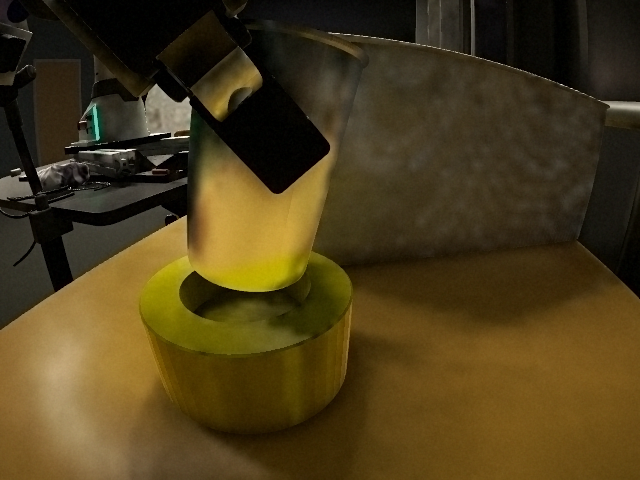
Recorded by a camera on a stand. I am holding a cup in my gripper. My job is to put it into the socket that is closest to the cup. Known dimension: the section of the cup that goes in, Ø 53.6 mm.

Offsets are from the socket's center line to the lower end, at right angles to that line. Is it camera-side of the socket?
No.

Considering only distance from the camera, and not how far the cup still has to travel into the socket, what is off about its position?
It is too far from the camera

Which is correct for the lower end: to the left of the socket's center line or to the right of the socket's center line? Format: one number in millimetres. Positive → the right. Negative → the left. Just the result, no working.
1.5

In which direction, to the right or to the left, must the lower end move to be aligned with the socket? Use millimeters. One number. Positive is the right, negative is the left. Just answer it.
-1.5

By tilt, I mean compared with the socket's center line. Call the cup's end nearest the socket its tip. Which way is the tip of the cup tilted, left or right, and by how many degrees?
Left, 10 degrees
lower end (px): (246, 265)
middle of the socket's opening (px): (244, 283)
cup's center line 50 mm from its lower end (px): (262, 149)
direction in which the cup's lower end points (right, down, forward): [-0.19, 0.92, 0.33]
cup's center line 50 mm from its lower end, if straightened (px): (239, 148)
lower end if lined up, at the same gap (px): (243, 273)
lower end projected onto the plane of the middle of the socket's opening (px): (246, 274)
